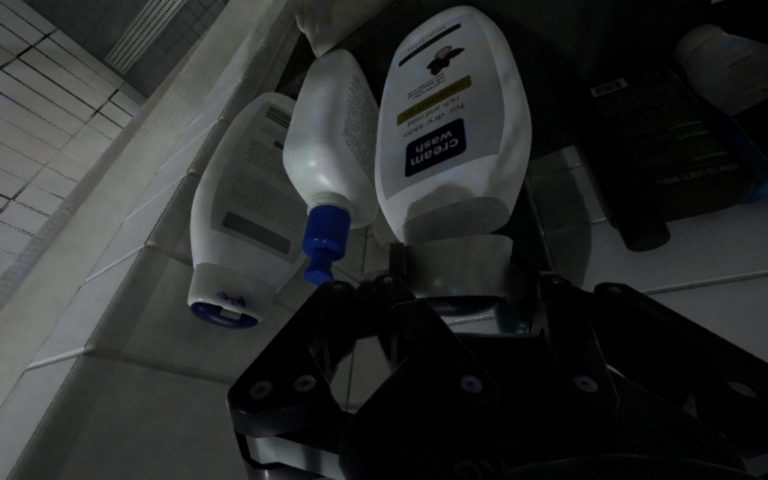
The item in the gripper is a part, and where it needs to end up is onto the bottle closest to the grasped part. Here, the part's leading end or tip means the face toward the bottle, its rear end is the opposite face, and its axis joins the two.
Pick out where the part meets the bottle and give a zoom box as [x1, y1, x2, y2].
[350, 140, 560, 350]
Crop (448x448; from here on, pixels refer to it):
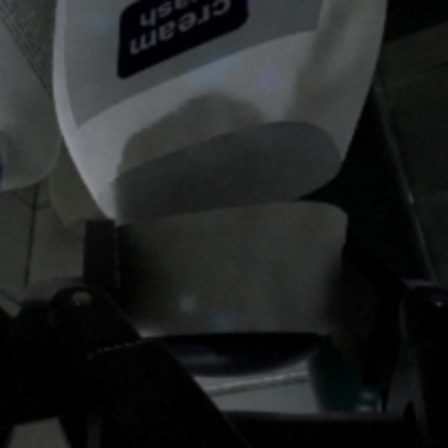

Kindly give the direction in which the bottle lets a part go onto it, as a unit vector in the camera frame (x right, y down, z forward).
[0.06, -0.82, 0.57]

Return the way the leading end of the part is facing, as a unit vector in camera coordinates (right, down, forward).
[0.01, -0.97, 0.26]

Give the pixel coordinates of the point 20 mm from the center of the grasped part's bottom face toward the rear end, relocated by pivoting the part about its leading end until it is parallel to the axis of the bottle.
(219, 303)

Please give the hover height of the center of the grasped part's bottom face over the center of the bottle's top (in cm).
1.12

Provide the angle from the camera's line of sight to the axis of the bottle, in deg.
53

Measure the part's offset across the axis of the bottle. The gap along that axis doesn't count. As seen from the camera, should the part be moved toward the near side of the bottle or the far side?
near

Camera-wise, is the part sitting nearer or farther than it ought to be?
farther

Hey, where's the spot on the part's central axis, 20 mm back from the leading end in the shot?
(218, 312)

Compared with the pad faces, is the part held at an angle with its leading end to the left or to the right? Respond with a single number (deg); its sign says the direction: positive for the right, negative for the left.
0

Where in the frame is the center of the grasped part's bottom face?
(214, 228)

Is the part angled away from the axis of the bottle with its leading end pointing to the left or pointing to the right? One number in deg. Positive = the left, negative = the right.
-1

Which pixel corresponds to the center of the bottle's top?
(212, 185)

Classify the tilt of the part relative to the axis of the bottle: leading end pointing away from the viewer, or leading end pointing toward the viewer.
Toward

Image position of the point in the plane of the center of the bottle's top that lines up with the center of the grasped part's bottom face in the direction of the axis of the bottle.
(211, 190)
